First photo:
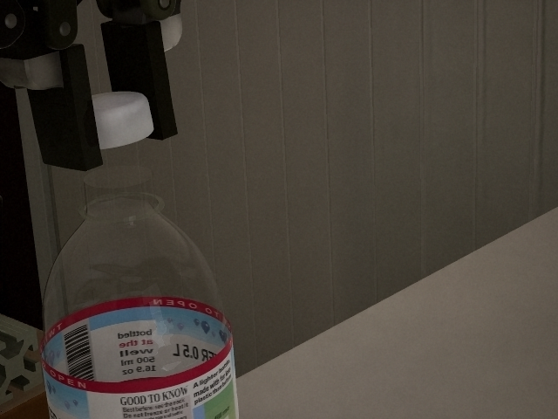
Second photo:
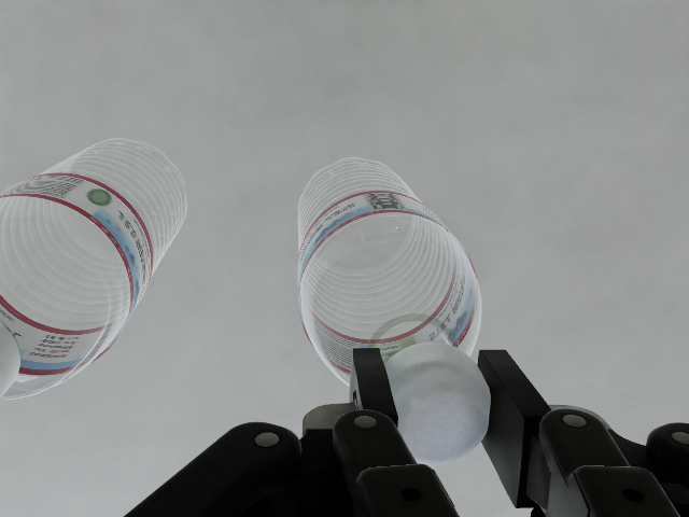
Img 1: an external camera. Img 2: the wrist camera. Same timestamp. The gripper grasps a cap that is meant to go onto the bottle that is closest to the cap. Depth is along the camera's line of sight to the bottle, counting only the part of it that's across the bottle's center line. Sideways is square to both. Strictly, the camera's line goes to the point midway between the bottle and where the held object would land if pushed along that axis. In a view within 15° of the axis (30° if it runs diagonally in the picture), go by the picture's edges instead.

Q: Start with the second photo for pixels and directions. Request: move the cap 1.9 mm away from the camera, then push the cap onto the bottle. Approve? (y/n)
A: No. Tilt the cap's tail end 5° away from the camera, pivoting on its leading end. Then make that move, and guide it straight on.

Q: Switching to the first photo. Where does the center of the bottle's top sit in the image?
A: [118, 176]

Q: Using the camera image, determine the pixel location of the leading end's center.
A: [109, 137]

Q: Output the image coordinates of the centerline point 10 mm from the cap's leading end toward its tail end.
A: [104, 106]

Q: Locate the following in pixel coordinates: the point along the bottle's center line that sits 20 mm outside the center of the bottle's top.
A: [112, 116]

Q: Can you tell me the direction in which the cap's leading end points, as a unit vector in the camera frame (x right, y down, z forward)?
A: [0.13, 0.94, 0.32]

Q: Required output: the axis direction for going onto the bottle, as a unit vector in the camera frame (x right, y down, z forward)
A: [0.05, 0.94, 0.35]

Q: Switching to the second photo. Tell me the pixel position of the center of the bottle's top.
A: [419, 376]

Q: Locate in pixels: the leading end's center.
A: [428, 393]

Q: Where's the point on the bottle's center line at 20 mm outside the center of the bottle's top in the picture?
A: [435, 415]

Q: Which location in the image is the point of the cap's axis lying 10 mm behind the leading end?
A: [435, 412]

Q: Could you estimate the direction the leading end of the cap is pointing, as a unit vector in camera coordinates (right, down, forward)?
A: [-0.05, -0.24, 0.97]

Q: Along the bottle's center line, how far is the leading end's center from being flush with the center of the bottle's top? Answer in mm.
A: 13.0 mm

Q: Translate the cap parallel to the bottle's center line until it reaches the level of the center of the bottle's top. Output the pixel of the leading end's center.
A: [418, 369]

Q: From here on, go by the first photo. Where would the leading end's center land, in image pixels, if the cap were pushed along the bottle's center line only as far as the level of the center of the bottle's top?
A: [113, 175]
